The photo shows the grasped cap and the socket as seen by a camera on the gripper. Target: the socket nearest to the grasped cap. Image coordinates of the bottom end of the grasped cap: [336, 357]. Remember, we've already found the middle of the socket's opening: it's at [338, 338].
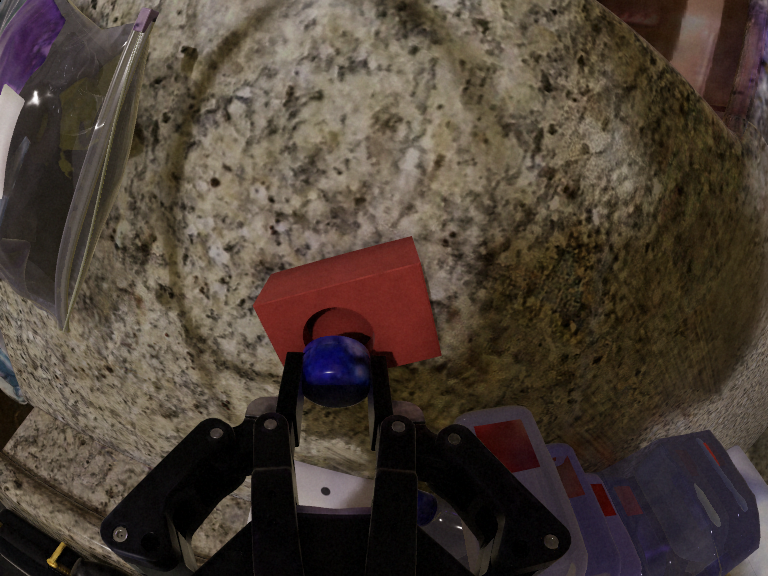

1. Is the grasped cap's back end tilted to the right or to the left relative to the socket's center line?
Right
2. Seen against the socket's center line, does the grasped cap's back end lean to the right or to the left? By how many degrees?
4 degrees right
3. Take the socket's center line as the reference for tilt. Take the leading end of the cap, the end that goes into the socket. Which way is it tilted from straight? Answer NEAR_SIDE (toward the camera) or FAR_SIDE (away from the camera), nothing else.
NEAR_SIDE
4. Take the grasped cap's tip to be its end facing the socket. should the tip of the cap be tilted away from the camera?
yes
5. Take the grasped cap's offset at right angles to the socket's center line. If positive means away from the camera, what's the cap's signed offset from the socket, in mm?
+3.6 mm
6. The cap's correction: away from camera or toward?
Toward the camera.
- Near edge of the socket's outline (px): [342, 307]
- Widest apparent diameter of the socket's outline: 72 px
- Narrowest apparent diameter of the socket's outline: 59 px
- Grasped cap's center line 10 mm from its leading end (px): [335, 375]
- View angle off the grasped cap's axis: 52 degrees
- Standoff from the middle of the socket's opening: 10.1 mm
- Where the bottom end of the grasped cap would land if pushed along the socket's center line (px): [337, 344]
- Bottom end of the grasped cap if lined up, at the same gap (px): [336, 351]
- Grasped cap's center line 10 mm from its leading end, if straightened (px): [334, 372]
